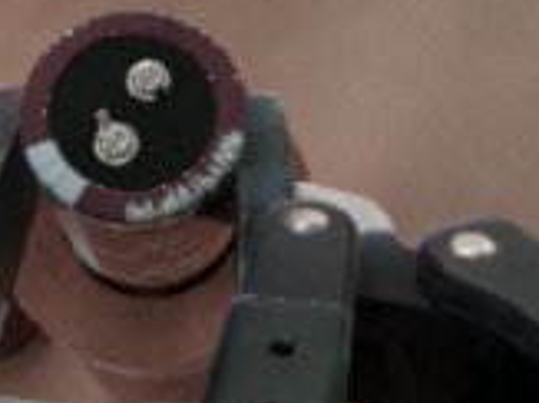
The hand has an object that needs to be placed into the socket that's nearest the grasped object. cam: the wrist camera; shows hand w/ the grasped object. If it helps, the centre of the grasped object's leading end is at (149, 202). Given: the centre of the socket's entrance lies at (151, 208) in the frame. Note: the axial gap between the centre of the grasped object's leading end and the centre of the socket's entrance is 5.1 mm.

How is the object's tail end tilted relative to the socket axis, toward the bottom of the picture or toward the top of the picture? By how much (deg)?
Up, 3°

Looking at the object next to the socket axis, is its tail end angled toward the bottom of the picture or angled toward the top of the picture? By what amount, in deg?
Up, 3°

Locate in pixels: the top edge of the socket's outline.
(151, 122)

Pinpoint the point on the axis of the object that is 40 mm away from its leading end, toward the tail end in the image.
(134, 124)

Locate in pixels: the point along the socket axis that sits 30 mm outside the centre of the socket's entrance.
(143, 168)

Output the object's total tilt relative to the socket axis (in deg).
4°
